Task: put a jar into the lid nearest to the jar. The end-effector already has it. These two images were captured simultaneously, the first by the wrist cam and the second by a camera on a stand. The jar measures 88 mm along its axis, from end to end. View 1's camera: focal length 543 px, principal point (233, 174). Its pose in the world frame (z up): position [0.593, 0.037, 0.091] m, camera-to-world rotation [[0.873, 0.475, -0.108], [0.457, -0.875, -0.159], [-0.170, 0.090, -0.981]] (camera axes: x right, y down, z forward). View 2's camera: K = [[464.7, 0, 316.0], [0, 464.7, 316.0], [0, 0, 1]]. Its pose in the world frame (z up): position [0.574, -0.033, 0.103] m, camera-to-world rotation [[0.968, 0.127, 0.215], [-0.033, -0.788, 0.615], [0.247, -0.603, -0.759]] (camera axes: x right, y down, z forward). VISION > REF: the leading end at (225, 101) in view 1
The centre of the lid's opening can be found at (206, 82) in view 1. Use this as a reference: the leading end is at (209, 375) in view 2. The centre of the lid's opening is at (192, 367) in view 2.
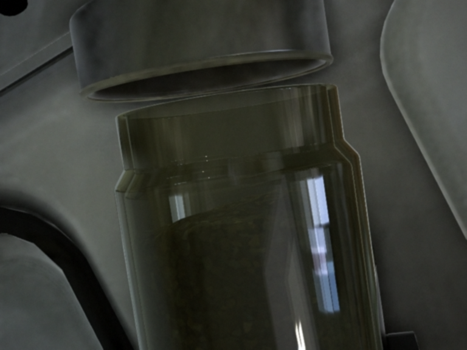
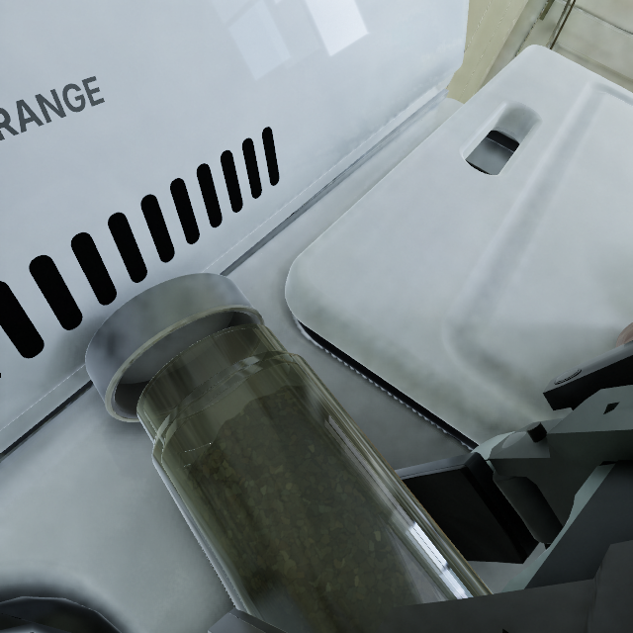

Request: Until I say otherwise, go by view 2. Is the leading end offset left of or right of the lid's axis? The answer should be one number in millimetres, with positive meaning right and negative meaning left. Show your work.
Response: Leading end at (209, 375), lid at (192, 367)
Gap along the axis ≈ 4.1 mm
Pushed straight in, it lands at (201, 363)
Its miss has a component of 9.7 px right
Scale that way ≈ 3.87 px/mm
Offset = 9.7 / 3.87 = 2.5 mm
Answer: 2.5
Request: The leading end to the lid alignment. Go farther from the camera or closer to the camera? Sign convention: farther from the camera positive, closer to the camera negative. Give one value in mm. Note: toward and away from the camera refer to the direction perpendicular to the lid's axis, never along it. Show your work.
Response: View 2: leading end at (209, 375), lid at (192, 367)
View 1: leading end at (225, 101), lid at (206, 82)
Let g be the gap along the axis, d the offset away from view 2's camera, and s the offset to the right in view 2
s ≈ 2.5 mm
In view 2 it looks 4.3 mm out along the axis: 0.9 g + 0.43 d = 4.3
In view 1 it looks 2.9 mm across the axis (right is positive): 0.51 d + 0.86 s = 2.9
Solving: g = 4.1 mm, d = 1.5 mm
Answer: -1.5
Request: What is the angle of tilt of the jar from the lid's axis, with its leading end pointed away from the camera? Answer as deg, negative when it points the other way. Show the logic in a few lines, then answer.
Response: If it were straight, the jar would be seen about 67° from end-on
It's seen about 66° from end-on
Its rear end leans 67 - 66 = 1° closer to the camera, so its leading end points farther from the camera
Answer: 1
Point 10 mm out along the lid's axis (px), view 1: (215, 136)
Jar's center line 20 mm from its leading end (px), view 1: (241, 209)
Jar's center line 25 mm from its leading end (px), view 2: (261, 451)
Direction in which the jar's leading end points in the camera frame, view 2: [-0.60, -0.70, 0.38]
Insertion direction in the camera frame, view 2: [-0.60, -0.71, 0.36]
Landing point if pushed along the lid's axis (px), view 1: (222, 79)
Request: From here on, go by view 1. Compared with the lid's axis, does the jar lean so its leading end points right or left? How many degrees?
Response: 0°
